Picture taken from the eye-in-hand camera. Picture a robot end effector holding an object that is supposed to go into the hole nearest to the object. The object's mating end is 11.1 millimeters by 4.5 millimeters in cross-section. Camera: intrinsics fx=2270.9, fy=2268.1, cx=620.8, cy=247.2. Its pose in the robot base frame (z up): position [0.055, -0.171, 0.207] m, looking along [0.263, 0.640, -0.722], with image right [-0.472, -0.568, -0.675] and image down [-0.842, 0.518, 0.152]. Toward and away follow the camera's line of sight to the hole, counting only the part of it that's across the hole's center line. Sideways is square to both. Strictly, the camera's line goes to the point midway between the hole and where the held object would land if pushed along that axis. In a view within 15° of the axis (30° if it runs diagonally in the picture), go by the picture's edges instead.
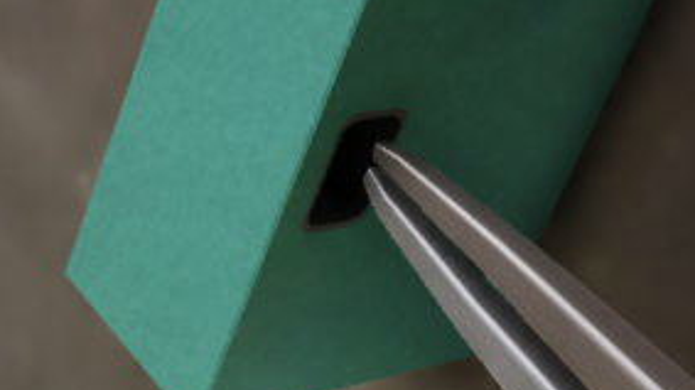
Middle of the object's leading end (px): [376, 162]
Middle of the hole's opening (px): [354, 171]
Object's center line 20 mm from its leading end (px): [470, 260]
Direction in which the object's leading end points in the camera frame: [-0.56, -0.54, 0.62]
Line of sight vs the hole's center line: 56.6 degrees
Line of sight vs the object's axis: 45.5 degrees
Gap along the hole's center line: 4.7 mm
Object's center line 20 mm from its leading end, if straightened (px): [486, 275]
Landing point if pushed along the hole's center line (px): [352, 136]
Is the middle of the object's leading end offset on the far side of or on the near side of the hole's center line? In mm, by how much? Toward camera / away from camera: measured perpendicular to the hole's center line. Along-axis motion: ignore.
Near side, 5.4 mm
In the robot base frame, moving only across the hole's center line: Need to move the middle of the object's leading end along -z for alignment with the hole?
Yes
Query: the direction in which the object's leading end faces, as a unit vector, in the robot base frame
[0.89, 0.44, -0.15]
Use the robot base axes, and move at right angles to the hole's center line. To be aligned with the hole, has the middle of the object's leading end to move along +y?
Yes
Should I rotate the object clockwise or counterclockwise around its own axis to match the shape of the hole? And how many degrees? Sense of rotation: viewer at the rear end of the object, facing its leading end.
Counterclockwise, 2.4 degrees
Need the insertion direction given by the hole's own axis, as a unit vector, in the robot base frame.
[0.94, 0.33, 0.00]
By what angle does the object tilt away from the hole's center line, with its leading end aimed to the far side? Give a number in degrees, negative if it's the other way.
+11.3
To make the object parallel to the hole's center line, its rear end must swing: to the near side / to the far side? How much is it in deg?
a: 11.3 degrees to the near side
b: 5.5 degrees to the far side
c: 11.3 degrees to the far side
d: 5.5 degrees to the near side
c
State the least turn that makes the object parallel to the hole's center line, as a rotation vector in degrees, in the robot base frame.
[3, -8, -7]
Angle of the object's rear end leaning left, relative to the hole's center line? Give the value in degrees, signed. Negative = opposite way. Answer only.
+0.2
